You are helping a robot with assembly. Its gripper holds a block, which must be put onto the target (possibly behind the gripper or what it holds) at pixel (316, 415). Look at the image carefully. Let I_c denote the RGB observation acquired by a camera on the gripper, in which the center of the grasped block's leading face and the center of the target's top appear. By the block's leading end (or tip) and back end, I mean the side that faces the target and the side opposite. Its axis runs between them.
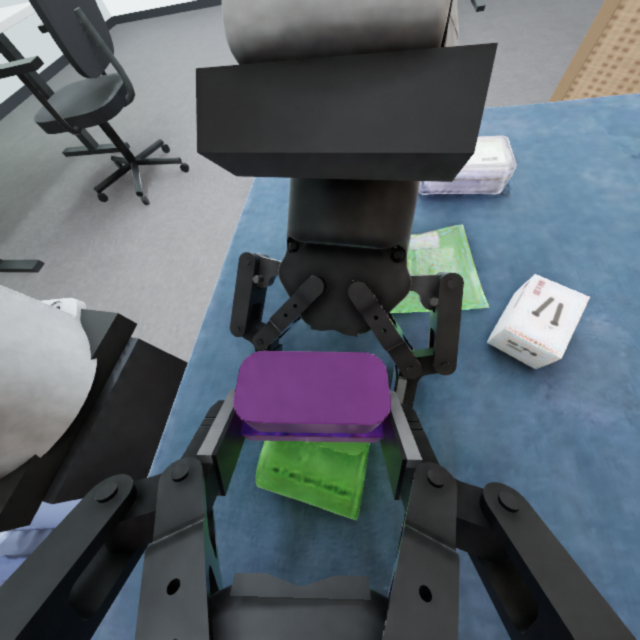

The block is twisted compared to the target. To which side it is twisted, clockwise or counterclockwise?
Counterclockwise

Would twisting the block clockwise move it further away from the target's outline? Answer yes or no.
No

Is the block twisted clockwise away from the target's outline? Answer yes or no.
No

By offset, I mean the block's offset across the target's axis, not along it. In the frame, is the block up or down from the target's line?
It's up from the line in the frame.

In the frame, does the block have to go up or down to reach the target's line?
It has to go down in the frame.

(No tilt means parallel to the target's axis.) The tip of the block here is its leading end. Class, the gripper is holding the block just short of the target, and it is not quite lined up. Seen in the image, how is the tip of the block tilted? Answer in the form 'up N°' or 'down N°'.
down 5°

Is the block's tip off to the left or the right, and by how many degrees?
The left, 7°
